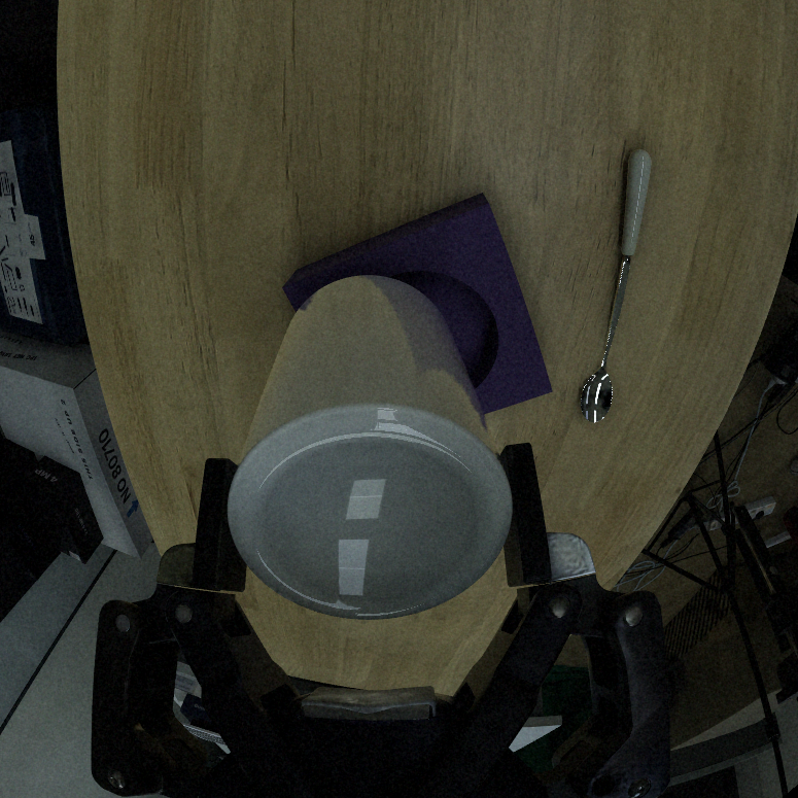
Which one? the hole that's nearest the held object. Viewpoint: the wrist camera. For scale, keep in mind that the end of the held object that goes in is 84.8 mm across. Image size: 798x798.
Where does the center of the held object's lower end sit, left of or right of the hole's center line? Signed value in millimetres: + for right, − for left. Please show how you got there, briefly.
Leading end at (368, 360), hole at (421, 344)
Gap along the axis ≈ 31.5 mm
Pushed straight in, it lands at (376, 330)
Its miss has a component of 46.8 px left
Scale that way ≈ 1.82 px/mm
Offset = 46.8 / 1.82 = 25.7 mm
Answer: -25.7
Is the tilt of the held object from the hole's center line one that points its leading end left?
Yes
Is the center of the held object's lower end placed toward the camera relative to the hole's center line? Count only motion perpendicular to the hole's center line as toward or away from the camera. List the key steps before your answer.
Leading end at (368, 360), hole at (421, 344)
Gap along the axis ≈ 31.5 mm
Pushed straight in, it lands at (376, 330)
Its miss has a component of 6.7 px toward the camera
Scale that way ≈ 1.6 px/mm
Offset = 6.7 / 1.6 = 4.2 mm
Answer: Yes
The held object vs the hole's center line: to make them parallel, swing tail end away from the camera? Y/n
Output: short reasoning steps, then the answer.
If it were straight, the held object would be seen about 32° from end-on
It's seen about 19° from end-on
Its tail end leans 32 - 19 = 13° toward the camera, so its leading end points away from the camera
Answer: Yes
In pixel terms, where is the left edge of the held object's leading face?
(282, 349)
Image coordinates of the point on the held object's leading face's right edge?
(453, 370)
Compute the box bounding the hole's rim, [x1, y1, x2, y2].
[345, 271, 498, 407]
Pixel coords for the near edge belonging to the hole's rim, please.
(434, 271)
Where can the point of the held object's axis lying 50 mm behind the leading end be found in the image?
(369, 402)
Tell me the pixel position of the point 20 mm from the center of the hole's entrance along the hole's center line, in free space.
(420, 363)
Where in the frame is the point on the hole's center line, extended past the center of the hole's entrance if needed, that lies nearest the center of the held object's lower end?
(419, 376)
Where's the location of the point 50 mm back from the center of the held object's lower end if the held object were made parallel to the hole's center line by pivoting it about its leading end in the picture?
(351, 425)
